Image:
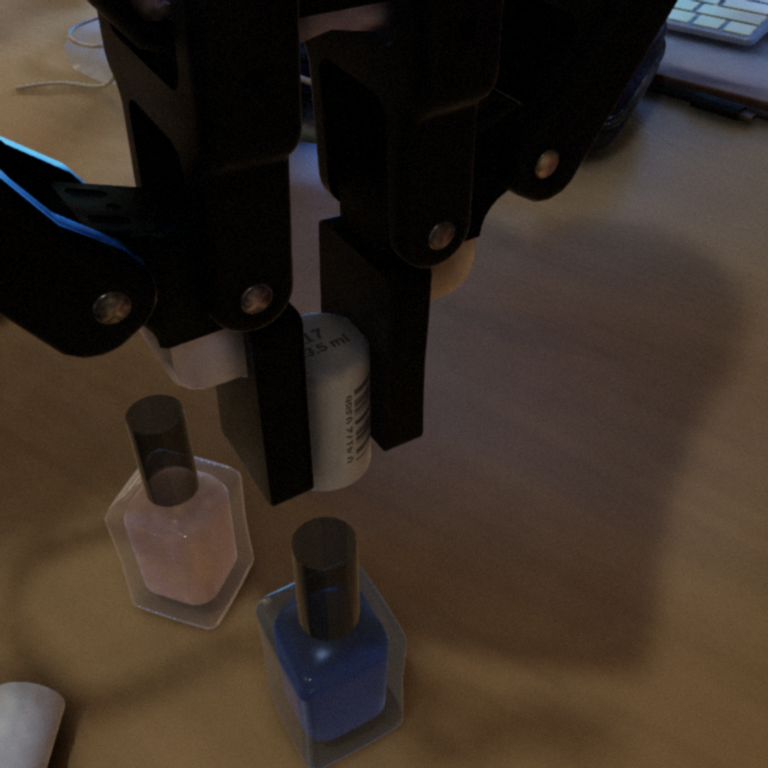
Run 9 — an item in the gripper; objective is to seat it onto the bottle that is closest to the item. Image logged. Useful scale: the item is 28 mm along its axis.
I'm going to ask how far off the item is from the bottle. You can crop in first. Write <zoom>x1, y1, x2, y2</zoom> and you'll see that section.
<zoom>130, 300, 500, 670</zoom>
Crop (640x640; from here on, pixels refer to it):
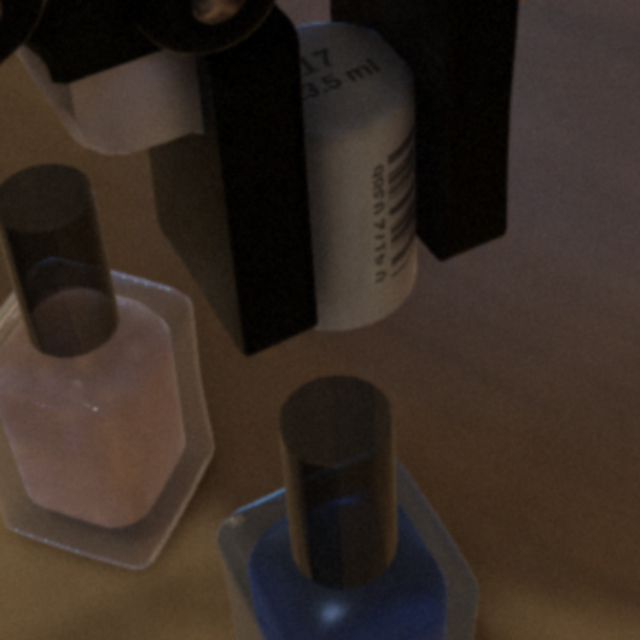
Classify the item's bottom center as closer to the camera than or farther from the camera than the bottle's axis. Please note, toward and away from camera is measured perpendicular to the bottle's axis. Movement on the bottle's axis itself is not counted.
farther
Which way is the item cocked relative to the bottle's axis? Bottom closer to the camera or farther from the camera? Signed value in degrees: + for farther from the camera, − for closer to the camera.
1
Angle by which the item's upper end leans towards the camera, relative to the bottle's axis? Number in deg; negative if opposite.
1
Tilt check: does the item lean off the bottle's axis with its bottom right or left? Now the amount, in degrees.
0°
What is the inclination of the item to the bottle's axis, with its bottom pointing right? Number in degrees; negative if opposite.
0
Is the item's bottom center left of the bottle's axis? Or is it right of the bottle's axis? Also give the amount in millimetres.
0.9 mm right
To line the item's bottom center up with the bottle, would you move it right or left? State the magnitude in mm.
0.9 mm left
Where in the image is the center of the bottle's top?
[336, 420]
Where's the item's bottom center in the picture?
[335, 269]
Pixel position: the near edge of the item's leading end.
[339, 332]
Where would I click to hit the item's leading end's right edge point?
[416, 264]
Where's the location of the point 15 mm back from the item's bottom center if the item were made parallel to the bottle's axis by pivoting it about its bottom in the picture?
[330, 167]
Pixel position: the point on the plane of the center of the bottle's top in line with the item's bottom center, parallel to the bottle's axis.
[342, 385]
